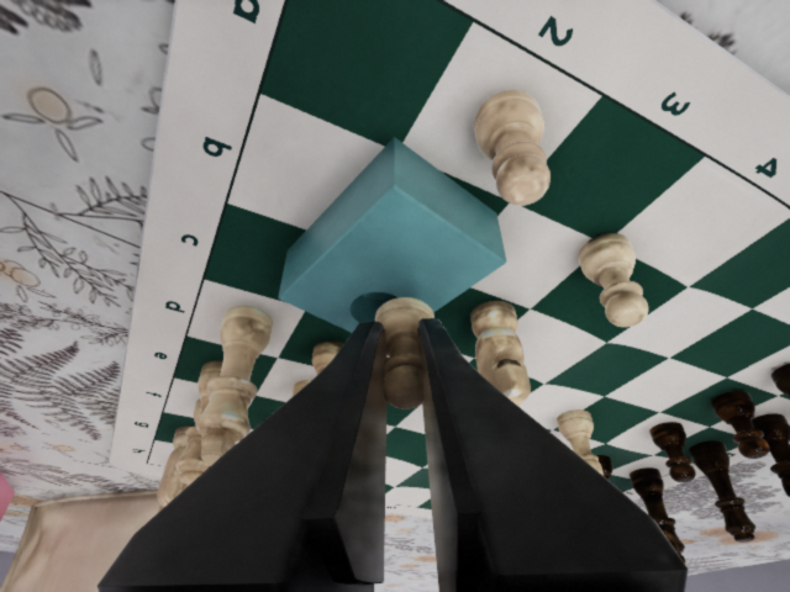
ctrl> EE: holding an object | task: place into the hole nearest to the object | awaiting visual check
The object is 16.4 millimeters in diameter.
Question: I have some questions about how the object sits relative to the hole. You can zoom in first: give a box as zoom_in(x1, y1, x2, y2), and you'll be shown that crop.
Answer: zoom_in(280, 200, 570, 490)
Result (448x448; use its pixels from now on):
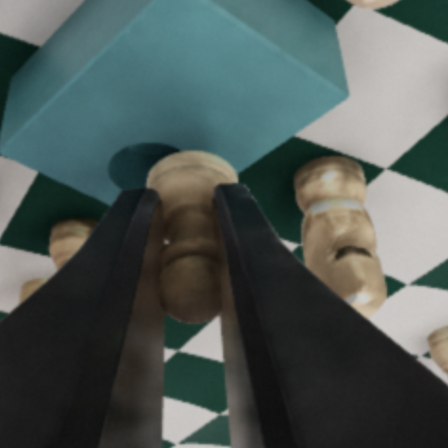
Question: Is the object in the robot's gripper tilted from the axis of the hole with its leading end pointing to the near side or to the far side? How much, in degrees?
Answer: Far side, 9 deg
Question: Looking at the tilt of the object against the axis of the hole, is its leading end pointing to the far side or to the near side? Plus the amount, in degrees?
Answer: Far side, 9 deg
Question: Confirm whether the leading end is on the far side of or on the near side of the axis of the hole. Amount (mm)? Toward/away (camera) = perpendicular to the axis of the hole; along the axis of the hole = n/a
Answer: Near side, 9.8 mm
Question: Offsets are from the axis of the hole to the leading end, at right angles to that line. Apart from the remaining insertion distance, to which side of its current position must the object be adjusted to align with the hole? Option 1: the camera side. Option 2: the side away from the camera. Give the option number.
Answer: 2
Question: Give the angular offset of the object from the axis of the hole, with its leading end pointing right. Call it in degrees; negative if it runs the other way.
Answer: 1
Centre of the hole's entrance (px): (151, 170)
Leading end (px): (192, 183)
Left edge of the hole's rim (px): (107, 170)
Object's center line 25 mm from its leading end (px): (193, 296)
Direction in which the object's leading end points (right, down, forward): [0.01, -0.66, 0.75]
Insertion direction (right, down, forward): [0.00, -0.77, 0.64]
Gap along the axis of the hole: 10.6 mm
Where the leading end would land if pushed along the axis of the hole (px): (191, 138)
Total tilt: 9 deg
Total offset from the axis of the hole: 12.5 mm
